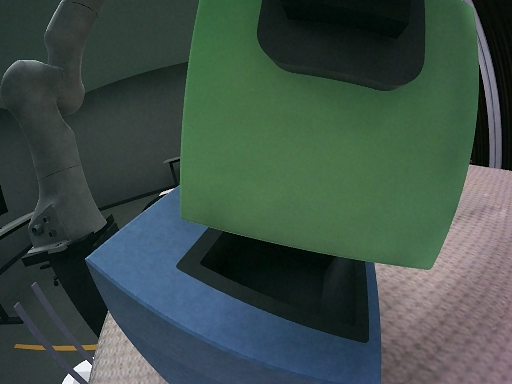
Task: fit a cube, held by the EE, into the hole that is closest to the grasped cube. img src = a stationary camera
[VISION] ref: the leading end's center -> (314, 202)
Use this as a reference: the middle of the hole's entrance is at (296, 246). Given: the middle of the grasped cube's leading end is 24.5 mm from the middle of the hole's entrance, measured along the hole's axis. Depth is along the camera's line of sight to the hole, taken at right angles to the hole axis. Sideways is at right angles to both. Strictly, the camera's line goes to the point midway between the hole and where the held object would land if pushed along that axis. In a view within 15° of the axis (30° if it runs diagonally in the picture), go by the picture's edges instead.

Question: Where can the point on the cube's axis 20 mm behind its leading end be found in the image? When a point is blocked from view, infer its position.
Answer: (326, 128)

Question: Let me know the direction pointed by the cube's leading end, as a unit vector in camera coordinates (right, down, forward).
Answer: [-0.09, 0.94, 0.33]

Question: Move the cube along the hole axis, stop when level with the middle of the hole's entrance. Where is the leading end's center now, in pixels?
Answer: (283, 260)

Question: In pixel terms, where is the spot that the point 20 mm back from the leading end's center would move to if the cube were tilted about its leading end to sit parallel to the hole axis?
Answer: (346, 135)

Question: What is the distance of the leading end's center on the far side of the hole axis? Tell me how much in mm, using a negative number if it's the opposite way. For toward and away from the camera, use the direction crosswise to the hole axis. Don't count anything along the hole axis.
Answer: -10.1

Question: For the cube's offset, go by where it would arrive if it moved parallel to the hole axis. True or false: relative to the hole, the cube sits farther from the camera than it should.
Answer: False

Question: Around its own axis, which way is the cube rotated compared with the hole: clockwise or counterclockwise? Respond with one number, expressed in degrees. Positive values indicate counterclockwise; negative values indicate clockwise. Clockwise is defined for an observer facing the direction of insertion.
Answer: -1

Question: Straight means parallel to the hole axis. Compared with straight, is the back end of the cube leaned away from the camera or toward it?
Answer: Away from the camera

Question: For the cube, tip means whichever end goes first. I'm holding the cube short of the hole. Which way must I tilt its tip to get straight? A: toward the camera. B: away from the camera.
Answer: B
